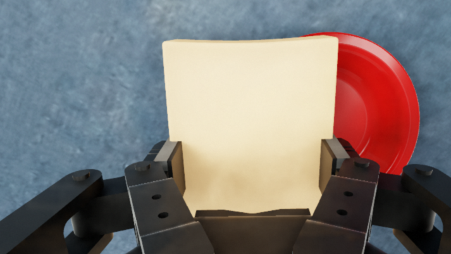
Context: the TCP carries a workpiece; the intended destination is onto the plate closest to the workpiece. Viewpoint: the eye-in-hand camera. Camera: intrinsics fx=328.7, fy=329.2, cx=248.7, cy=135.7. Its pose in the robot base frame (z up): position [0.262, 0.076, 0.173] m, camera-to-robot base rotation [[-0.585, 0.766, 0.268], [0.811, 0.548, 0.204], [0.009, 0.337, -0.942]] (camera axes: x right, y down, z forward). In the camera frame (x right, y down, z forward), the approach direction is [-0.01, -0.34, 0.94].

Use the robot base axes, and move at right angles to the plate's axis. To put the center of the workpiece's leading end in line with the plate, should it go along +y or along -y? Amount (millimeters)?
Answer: +y, 26 mm
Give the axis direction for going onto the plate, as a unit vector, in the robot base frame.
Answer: [0.00, 0.00, -1.00]
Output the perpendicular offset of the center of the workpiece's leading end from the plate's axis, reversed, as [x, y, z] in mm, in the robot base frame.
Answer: [-24.8, 26.5, 0.0]
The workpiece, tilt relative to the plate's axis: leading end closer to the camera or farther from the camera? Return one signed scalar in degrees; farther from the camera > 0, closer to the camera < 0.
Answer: 1.0
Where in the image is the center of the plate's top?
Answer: x=322, y=133
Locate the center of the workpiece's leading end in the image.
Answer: x=251, y=145
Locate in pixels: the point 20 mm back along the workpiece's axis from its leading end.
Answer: x=251, y=161
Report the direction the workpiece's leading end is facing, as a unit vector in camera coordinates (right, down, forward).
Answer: [0.00, -0.32, 0.95]
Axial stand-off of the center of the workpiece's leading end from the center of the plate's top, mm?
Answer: 4 mm
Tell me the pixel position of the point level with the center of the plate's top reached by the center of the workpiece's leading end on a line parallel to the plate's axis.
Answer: x=251, y=142
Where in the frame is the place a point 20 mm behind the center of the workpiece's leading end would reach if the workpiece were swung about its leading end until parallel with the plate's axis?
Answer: x=251, y=162
